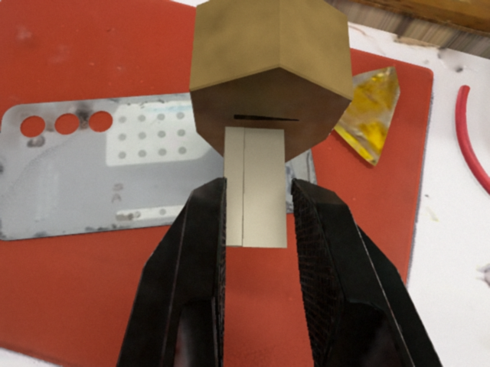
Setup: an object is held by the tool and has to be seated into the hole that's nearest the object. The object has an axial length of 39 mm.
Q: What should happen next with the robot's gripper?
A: Shift the object 3.9 mm to the right and 3.2 mm toward the viewer. Then guide it straight in.
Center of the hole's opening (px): (266, 118)
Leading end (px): (254, 128)
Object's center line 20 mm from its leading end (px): (254, 185)
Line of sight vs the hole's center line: 62°
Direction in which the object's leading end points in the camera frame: [0.02, -0.94, 0.33]
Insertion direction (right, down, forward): [0.03, -0.95, 0.30]
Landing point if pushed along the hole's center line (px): (254, 123)
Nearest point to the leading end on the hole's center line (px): (266, 123)
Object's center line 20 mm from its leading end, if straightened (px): (253, 186)
